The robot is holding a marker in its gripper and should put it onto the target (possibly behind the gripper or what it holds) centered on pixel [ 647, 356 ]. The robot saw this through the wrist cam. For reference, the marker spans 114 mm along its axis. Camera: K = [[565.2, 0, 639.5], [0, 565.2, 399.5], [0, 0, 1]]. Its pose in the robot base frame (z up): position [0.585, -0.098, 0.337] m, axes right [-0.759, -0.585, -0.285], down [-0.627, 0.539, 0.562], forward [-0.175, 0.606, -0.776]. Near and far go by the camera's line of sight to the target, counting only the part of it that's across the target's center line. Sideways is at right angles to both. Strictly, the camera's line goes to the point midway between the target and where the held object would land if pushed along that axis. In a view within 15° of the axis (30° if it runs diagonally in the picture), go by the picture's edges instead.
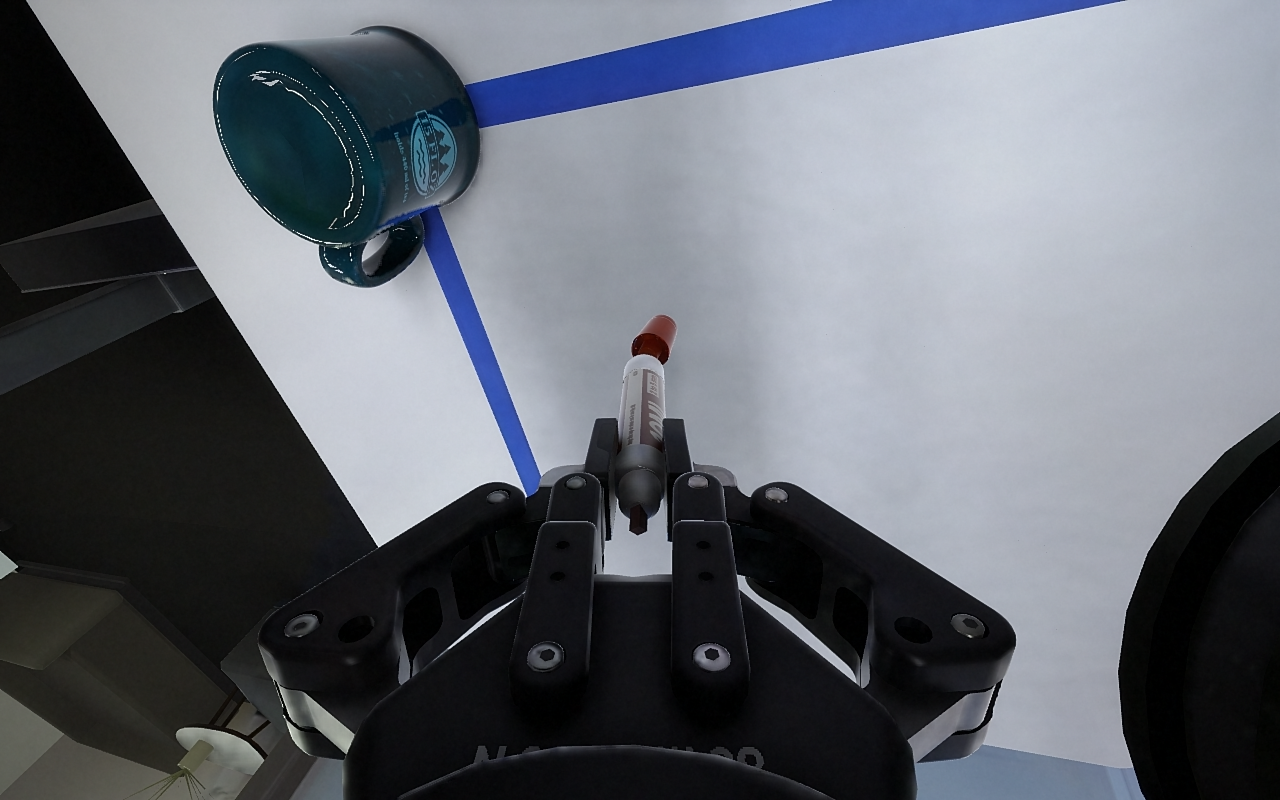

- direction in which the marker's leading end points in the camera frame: [0.02, -0.41, 0.91]
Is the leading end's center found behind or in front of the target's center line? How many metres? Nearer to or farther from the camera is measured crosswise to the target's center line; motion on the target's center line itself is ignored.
0.002 m behind
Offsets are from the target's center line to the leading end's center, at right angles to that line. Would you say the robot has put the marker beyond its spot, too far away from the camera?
Yes
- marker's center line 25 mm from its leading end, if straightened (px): [626, 405]
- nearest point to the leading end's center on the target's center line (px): [641, 367]
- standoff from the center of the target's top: 0.009 m
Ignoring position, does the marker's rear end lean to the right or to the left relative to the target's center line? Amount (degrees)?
9° right
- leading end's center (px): [643, 372]
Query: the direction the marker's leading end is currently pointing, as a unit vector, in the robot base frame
[0.08, 0.32, -0.94]
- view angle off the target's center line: 35°
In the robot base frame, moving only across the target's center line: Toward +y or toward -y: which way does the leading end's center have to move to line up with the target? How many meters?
0.002 m -y
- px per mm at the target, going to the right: 2.2
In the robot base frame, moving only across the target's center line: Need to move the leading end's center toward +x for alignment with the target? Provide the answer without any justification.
yes
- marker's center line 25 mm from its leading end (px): [643, 395]
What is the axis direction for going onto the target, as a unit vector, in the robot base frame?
[0.00, 0.00, -1.00]
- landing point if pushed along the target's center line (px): [649, 362]
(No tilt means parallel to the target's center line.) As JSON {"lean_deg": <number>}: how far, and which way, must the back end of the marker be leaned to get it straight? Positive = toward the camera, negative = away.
{"lean_deg": -17}
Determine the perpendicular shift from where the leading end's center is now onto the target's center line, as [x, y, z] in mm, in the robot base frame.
[2.7, -1.5, 0.0]
